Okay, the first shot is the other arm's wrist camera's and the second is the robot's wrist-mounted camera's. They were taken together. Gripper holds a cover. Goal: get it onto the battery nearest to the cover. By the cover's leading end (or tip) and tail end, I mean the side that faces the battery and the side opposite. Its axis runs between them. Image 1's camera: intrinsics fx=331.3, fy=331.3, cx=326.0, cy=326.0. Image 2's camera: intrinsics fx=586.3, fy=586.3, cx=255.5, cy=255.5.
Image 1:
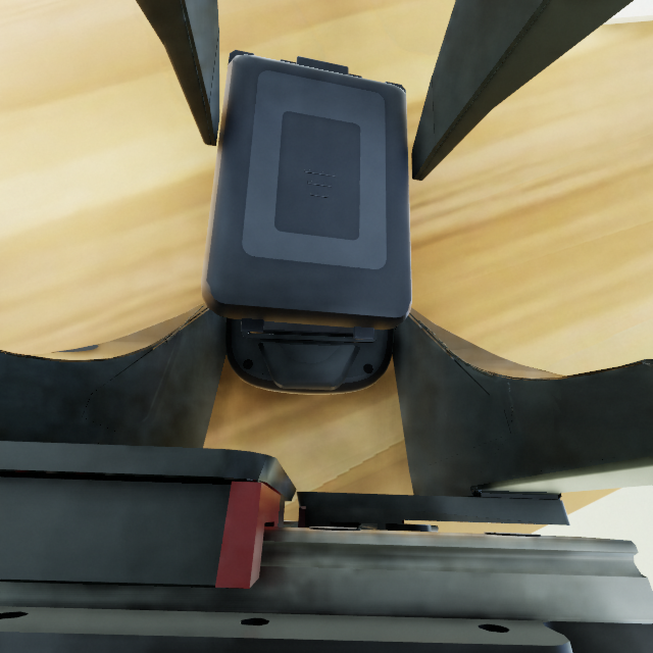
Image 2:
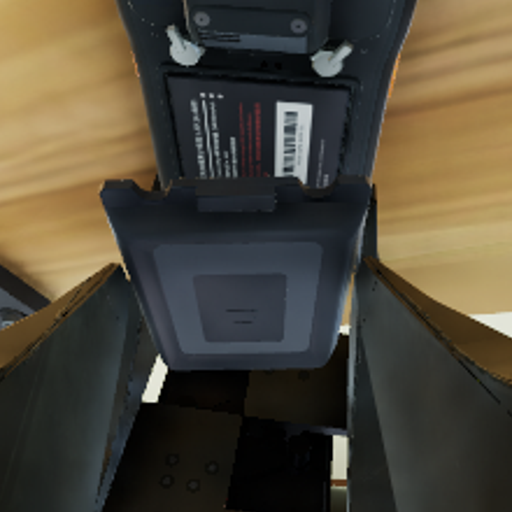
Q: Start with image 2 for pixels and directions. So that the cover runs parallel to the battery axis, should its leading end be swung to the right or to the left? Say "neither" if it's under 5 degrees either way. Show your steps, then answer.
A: Leading end at (242, 283)
10 mm back along its center line: (242, 315)
If it were straight, that would be at (236, 315)
The difference has a component of 5.4 px to the right
At about 3.7 px/mm, that's 5.4 / 3.7 = 1.5 mm
Its tail end leans asin(1.5 / 10) = 9° that way, so its leading end points to the left
So: Right
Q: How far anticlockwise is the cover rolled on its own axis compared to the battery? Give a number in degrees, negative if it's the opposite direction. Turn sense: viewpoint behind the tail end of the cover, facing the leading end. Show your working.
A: Across its leading end, its midline runs from (135, 286) to (349, 281)
Matched to the battery, that would run from (134, 285) to (349, 282)
So it's rolled about 0°
So: 0
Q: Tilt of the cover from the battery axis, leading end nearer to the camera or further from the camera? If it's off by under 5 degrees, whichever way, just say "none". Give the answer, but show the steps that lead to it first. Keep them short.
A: If it were straight, the cover would be seen about 60° from end-on
It's seen about 59° from end-on
Its tail end leans 60 - 59 = 1° nearer to the camera, so its leading end points further from the camera
So: none
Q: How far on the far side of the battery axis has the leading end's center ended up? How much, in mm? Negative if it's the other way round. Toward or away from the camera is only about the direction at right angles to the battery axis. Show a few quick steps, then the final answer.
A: Image 2: leading end at (242, 283), battery at (259, 176)
Image 1: leading end at (315, 192), battery at (313, 248)
Let g be the gap along the axis, d the offset away from image 2's camera, and s the offset to the right in image 2
s ≈ 0.5 mm
In image 2 it looks 30.1 mm out along the axis: 0.76 g + 0.65 d = 30.1
In image 1 it looks 16.9 mm out along the axis: 0.43 g - 0.89 d - 0.14 s = 16.9
Solving: g = 39.6 mm, d = 0.0 mm
So: 0.0
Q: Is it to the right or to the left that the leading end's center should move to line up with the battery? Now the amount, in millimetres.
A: 0.5 mm left
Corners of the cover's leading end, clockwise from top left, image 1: (229, 56), (404, 92), (410, 343), (195, 328)
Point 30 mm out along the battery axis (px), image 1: (314, 209)
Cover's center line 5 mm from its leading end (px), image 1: (318, 182)
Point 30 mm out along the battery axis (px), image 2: (245, 255)
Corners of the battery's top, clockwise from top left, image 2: (165, 77), (353, 93), (327, 249), (192, 235)
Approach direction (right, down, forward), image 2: [0.13, -0.83, 0.54]
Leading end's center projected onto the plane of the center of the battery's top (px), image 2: (260, 177)
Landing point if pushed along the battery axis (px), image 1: (315, 249)
